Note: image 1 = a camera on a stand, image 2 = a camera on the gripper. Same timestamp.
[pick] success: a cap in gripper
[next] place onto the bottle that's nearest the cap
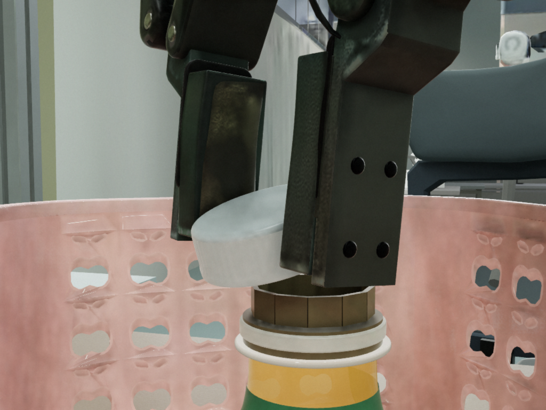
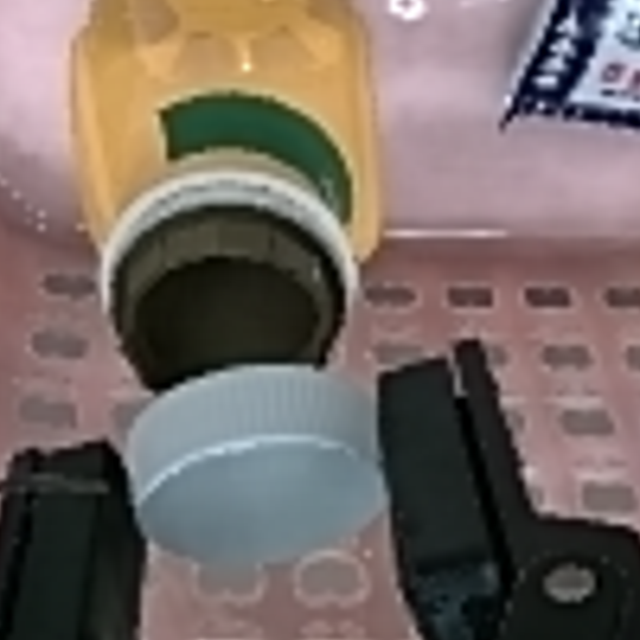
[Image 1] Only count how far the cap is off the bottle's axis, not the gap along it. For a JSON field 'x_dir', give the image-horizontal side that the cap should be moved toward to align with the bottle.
right
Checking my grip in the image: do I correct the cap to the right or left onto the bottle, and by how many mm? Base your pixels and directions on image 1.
Right, 9.9 mm
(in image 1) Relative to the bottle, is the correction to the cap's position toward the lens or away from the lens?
Away from the lens
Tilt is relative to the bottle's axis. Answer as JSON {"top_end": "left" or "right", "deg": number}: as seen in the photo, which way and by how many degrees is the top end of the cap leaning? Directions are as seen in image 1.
{"top_end": "left", "deg": 15}
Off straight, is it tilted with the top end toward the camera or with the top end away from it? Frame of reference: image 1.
Top toward
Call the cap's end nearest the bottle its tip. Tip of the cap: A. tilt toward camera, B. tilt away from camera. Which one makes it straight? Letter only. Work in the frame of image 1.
A
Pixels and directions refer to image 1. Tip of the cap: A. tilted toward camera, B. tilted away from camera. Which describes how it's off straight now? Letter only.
B
